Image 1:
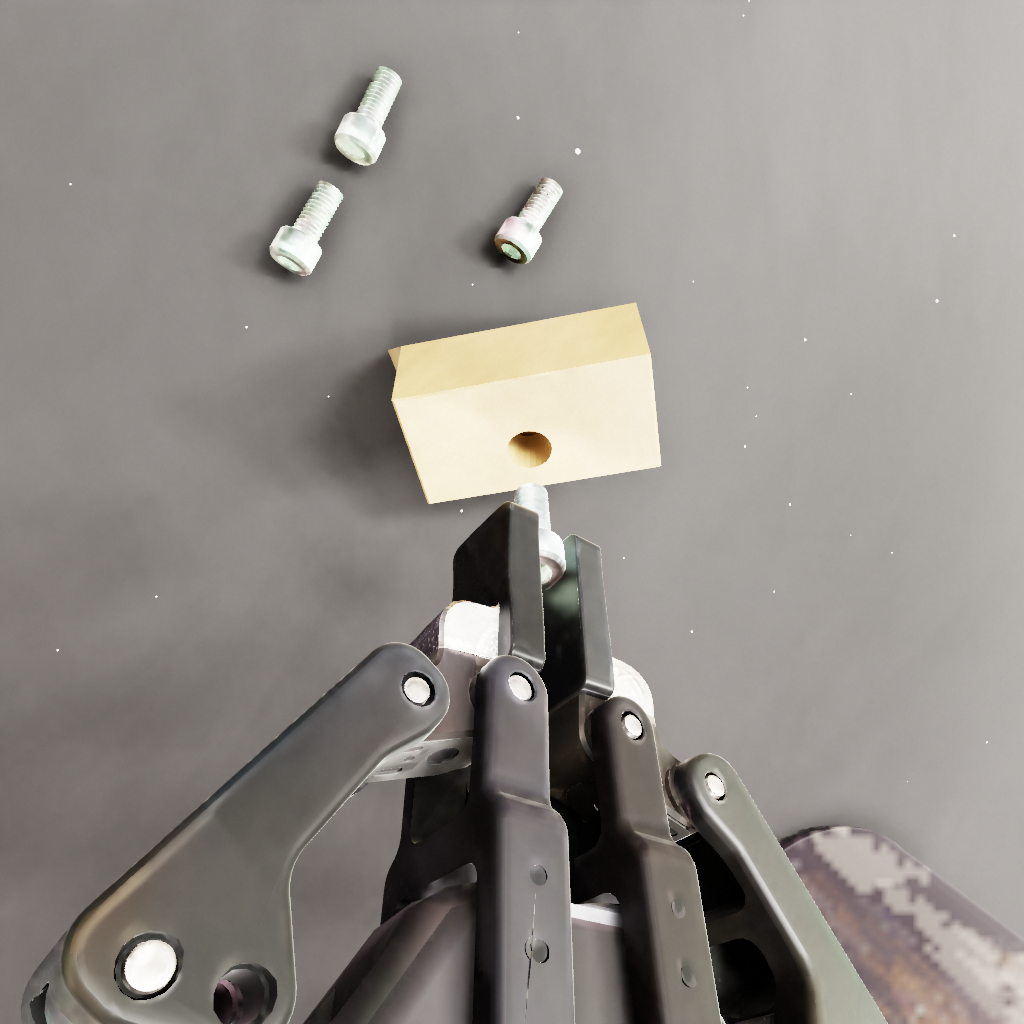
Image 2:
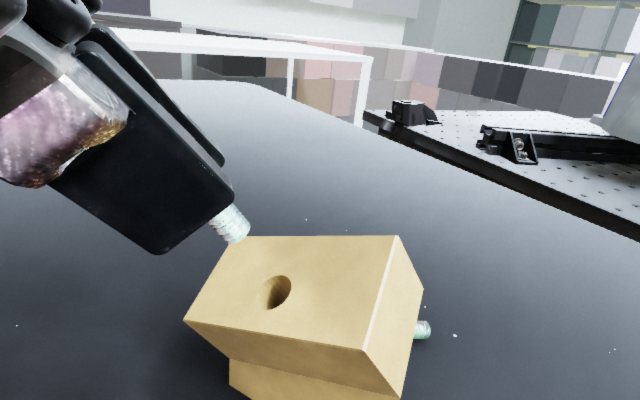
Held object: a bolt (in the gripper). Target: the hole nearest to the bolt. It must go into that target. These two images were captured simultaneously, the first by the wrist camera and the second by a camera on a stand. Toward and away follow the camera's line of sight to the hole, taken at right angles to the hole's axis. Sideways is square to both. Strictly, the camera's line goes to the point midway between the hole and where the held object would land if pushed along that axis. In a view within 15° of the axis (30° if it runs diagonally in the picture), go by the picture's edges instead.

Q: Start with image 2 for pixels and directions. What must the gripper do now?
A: Move the bolt 3.1 mm to the left and 1.6 mm toward the viewer. Then push it straight in.
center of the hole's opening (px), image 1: x=529, y=449
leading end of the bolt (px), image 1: x=531, y=495
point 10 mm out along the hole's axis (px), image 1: x=530, y=474
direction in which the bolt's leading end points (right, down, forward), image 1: [-0.03, -0.68, 0.74]
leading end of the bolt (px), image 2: x=237, y=232
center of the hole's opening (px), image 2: x=273, y=292
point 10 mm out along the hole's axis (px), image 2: x=255, y=271
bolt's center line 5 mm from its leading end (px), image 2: x=226, y=219
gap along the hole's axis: 21.9 mm
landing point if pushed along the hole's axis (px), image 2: x=279, y=281
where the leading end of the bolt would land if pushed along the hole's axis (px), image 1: x=528, y=438
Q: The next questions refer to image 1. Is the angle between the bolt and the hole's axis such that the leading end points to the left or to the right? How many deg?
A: left, 0.6°
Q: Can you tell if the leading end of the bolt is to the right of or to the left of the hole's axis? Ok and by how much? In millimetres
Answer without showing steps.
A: left, 0.2 mm
